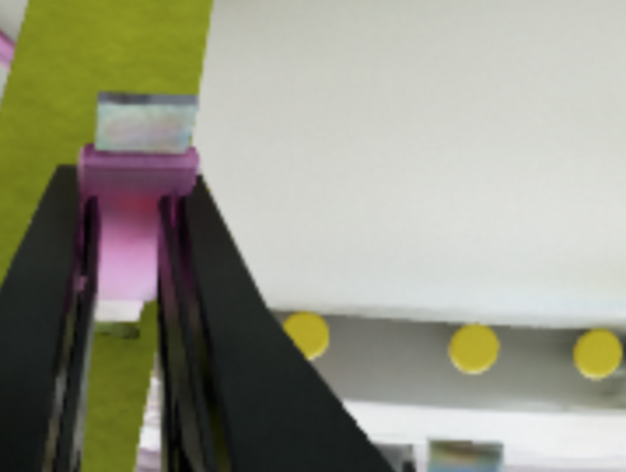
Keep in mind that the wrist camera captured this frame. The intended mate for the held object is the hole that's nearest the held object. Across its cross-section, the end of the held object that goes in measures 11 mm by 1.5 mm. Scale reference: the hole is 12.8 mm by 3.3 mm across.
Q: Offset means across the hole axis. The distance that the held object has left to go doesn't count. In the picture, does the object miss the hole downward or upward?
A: It misses upward in the picture.
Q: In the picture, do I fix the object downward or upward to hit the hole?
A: Fix it downward in the picture.
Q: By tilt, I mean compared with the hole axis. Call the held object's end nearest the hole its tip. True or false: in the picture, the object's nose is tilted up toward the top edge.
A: False
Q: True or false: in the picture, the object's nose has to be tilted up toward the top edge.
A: True
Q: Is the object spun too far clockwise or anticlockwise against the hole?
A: anticlockwise
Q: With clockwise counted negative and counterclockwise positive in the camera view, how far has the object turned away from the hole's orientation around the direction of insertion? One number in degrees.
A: +9°
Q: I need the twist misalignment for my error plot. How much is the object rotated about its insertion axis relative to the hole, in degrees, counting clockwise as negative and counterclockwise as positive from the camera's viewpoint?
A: 9°
